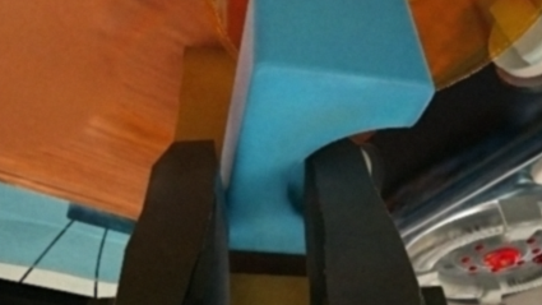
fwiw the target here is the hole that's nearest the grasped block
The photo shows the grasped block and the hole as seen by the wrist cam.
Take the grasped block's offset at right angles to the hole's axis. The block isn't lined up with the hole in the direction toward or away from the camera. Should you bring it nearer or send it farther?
Nearer
